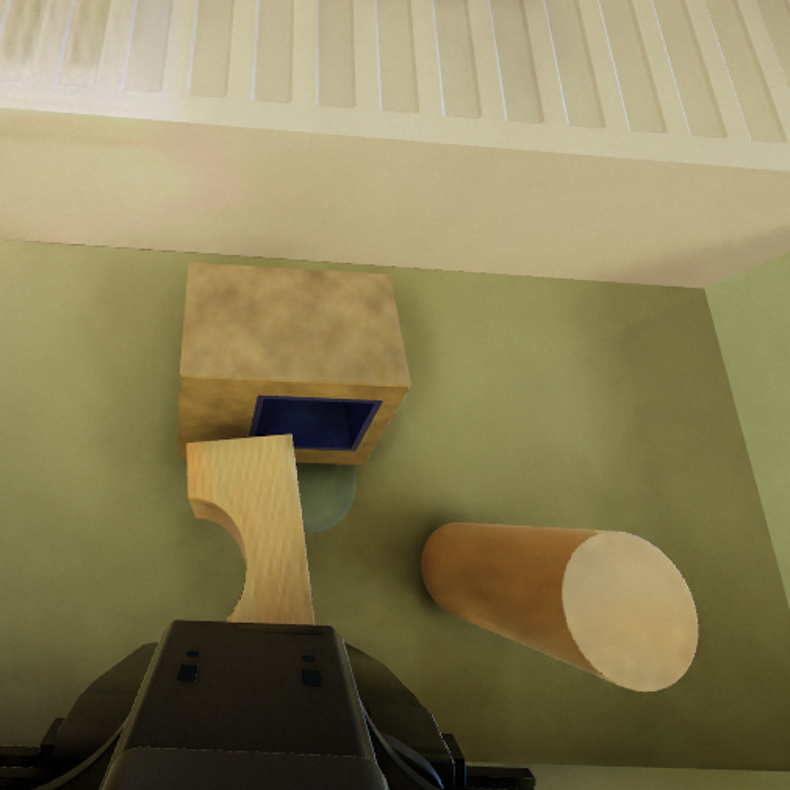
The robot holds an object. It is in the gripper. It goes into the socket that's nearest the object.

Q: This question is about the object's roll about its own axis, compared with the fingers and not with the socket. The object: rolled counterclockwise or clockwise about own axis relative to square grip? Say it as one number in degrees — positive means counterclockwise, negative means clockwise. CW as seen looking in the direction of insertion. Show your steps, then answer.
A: Across its leading end, its midline runs from (190, 456) to (289, 448)
Square in the fingers, that would run from (190, 457) to (289, 447)
So it's rolled about 1° clockwise
So: -1

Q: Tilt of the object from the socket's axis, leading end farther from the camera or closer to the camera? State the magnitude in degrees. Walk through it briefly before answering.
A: Leading end at (239, 452)
30 mm back along its center line: (248, 567)
If it were straight, that would be at (238, 565)
The difference has a component of 4.3 px farther from the camera
At about 1.06 px/mm, that's 4.3 / 1.06 = 4.1 mm
Its rear end leans asin(4.1 / 30) = 8° that way, so its leading end points closer to the camera
So: closer, 8 degrees

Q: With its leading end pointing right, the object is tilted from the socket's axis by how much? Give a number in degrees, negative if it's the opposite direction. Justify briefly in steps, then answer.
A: Leading end at (239, 452)
30 mm back along its center line: (248, 567)
If it were straight, that would be at (238, 565)
The difference has a component of 8.9 px right
At about 3.8 px/mm, that's 8.9 / 3.8 = 2.3 mm
Its rear end leans asin(2.3 / 30) = 4° that way, so its leading end points left
So: -4

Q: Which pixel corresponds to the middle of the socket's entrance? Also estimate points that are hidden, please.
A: (310, 425)

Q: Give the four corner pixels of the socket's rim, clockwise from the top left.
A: (264, 398), (374, 403), (350, 448), (253, 444)

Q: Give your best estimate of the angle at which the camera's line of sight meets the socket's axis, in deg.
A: 65 degrees
